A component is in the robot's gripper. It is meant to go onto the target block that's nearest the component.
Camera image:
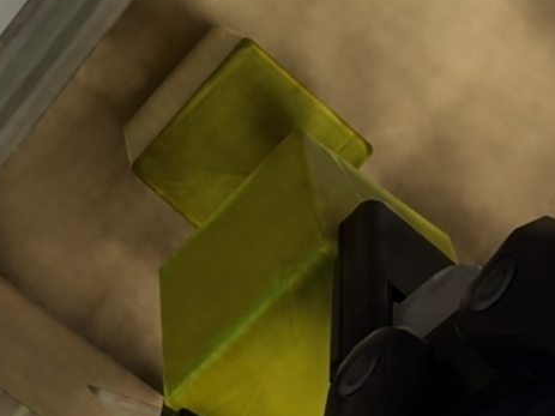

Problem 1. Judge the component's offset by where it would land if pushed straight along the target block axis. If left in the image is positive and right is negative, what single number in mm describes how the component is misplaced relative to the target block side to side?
-3.0 mm
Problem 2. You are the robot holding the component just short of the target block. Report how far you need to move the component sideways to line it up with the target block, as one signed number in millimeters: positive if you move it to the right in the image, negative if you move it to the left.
-3.0 mm
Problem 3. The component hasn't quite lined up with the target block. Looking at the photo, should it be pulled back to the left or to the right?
It should be pulled back to the left.
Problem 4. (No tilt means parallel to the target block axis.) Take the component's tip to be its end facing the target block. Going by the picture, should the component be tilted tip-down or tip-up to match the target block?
tip-down
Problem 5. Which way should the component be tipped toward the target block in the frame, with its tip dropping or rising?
dropping
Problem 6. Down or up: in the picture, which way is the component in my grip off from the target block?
down
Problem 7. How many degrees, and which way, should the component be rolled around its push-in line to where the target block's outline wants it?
3° clockwise.
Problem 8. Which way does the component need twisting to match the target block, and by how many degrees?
Clockwise, 3°
